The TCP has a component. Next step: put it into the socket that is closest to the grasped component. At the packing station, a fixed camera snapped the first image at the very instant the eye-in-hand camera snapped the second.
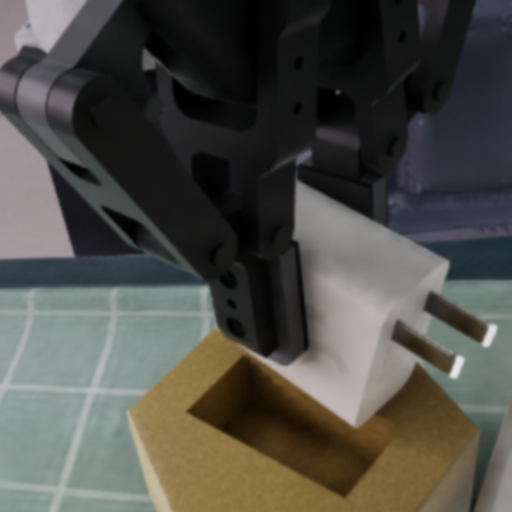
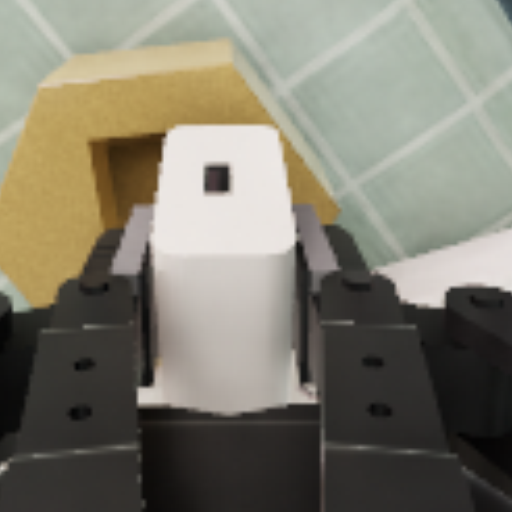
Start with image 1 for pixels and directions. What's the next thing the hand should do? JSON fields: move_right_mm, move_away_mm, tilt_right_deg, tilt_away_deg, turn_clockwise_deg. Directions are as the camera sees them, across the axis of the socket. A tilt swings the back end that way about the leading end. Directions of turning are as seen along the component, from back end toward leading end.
{"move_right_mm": -6.6, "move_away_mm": -17.5, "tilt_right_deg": -8, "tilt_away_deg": 7, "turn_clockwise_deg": -5}
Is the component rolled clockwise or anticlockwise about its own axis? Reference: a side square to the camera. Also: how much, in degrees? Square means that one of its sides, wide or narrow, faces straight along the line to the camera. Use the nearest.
31° clockwise
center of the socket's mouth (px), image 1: (289, 419)
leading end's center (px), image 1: (307, 357)
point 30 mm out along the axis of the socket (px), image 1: (281, 342)
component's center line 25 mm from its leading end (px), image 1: (318, 299)
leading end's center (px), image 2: (223, 213)
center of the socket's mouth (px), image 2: (157, 229)
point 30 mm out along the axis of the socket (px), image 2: (144, 284)
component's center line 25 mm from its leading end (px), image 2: (224, 277)
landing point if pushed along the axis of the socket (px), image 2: (223, 203)
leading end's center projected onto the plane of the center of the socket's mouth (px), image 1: (309, 373)
